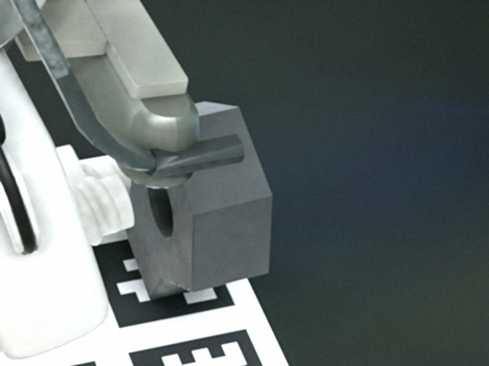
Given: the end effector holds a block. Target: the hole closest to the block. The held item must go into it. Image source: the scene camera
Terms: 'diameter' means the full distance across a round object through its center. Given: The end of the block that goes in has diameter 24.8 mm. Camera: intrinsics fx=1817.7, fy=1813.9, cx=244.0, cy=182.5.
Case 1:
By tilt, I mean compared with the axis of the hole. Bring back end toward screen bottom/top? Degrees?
Toward screen top, 4.3°

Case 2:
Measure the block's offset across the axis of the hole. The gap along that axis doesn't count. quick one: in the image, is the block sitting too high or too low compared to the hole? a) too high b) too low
a

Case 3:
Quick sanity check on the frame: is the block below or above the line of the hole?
Above

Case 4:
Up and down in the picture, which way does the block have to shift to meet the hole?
Down

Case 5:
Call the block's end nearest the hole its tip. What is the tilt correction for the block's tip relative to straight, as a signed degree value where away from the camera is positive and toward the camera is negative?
+4.3°

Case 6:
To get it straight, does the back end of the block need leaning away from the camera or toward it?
Toward the camera

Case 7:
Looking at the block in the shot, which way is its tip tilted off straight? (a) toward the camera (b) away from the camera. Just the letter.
a
